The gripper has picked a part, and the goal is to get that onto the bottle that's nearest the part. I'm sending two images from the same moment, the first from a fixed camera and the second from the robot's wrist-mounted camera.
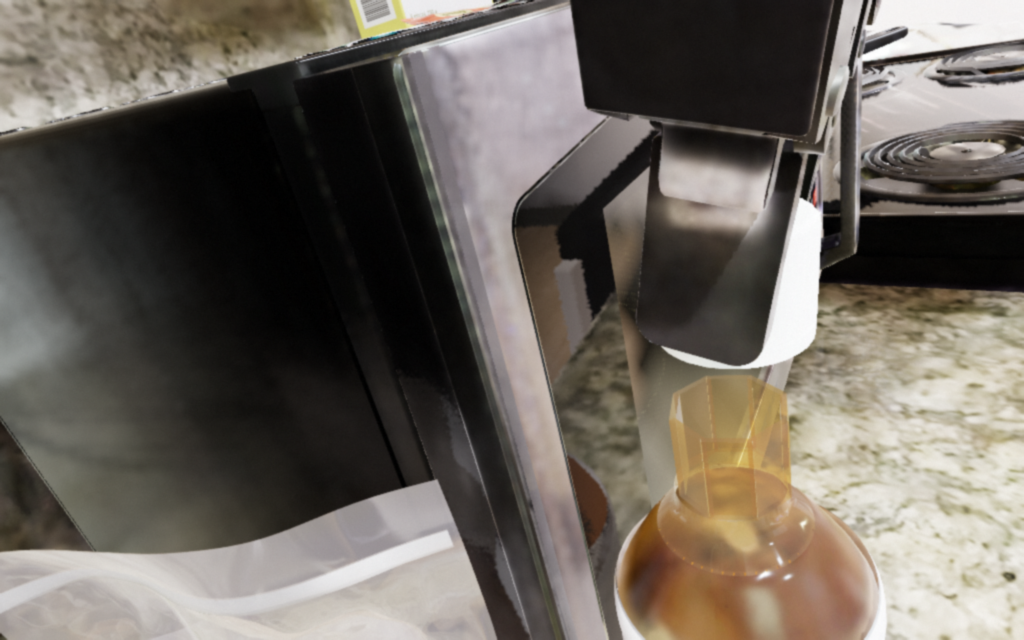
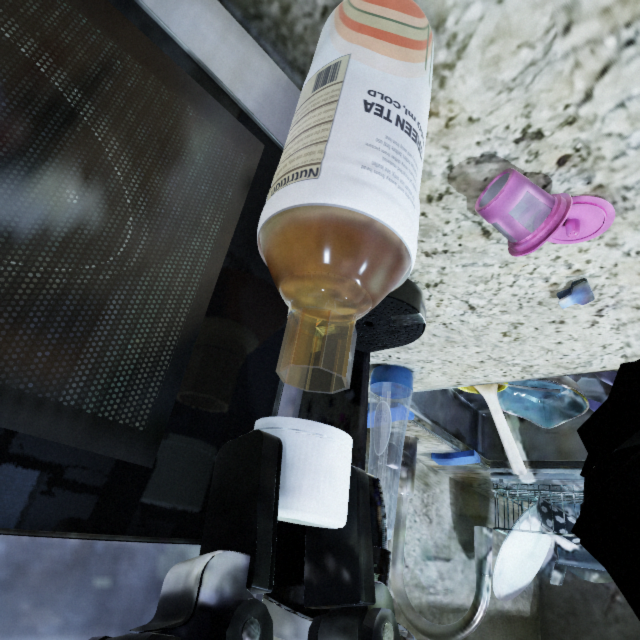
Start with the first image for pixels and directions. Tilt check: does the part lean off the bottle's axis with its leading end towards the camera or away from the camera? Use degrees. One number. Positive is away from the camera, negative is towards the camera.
-0.5

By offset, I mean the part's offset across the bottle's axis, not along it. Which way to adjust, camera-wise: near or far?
Near.

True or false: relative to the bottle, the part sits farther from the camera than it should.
True
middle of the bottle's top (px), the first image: [727, 406]
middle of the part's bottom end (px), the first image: [732, 329]
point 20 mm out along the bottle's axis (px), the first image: [719, 327]
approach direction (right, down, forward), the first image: [0.22, 0.87, 0.44]
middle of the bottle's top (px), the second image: [312, 380]
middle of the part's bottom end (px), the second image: [303, 432]
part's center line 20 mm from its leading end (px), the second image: [291, 500]
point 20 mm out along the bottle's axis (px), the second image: [302, 438]
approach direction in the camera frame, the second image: [0.16, -0.86, 0.48]
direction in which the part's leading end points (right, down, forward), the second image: [0.16, -0.86, 0.49]
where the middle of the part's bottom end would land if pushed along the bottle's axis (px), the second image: [313, 377]
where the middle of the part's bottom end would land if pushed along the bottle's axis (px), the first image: [738, 403]
